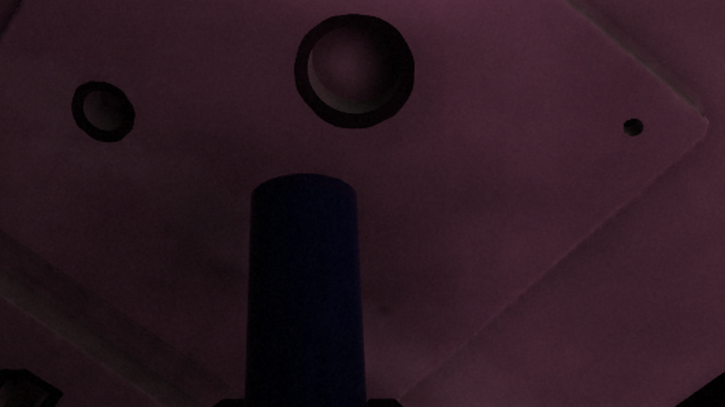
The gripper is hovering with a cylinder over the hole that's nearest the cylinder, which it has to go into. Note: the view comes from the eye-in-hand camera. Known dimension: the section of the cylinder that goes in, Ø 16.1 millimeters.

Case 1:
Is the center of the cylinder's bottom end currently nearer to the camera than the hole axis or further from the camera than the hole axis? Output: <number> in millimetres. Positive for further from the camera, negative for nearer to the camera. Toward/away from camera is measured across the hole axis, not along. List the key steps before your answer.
Leading end at (303, 195), hole at (353, 71)
Gap along the axis ≈ 29.4 mm
Pushed straight in, it lands at (326, 118)
Its miss has a component of 52.4 px further from the camera
Scale that way ≈ 5.05 px/mm
Offset = 52.4 / 5.05 = 10.4 mm
Final answer: 10.4

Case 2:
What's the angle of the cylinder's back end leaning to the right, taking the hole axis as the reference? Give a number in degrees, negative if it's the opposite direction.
15

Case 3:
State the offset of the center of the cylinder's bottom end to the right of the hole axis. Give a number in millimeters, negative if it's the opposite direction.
-2.5

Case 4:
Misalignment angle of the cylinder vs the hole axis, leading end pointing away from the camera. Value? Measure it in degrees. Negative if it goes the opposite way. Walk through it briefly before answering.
If it were straight, the cylinder would be seen about 30° from end-on
It's seen about 66° from end-on
Its back end leans 66 - 30 = 36° further from the camera, so its leading end points nearer to the camera
Final answer: -36

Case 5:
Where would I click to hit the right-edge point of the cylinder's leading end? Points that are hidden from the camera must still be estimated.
(356, 196)

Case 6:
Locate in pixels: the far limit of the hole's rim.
(342, 113)

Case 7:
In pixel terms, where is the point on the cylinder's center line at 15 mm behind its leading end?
(305, 292)

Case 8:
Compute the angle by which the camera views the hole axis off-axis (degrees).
20 degrees

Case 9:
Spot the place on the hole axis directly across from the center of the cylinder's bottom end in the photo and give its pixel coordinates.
(336, 139)
